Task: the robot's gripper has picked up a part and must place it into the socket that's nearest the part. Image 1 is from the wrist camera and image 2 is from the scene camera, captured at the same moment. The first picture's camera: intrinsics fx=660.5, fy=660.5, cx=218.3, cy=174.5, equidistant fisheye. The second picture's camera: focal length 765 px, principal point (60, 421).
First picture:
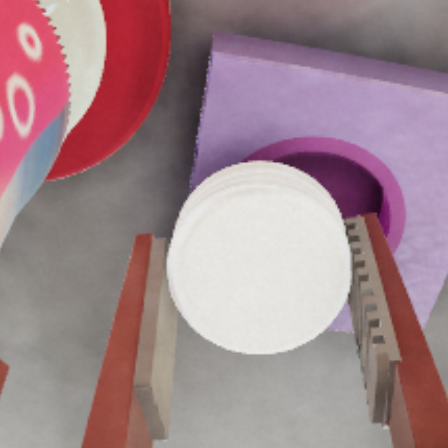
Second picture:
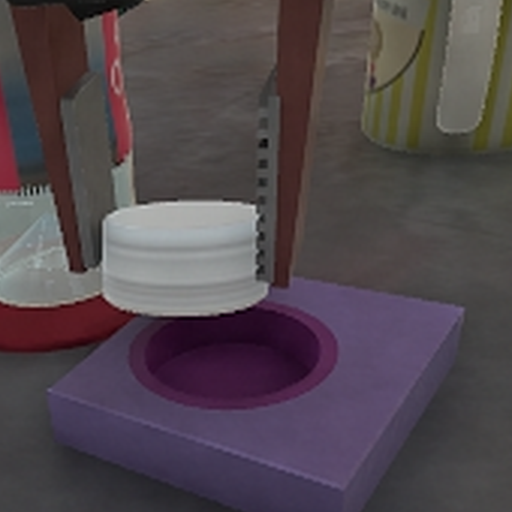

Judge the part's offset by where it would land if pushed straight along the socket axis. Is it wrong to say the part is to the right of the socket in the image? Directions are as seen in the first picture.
Yes
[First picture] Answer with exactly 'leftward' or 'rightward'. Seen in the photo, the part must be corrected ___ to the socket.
rightward
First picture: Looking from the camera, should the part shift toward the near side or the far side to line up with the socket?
Far side
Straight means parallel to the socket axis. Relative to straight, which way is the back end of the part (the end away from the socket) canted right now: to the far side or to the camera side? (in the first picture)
Camera side
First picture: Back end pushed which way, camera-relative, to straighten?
Away from the camera.
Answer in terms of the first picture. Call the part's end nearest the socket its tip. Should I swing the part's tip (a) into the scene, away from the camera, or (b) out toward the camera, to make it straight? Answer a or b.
b
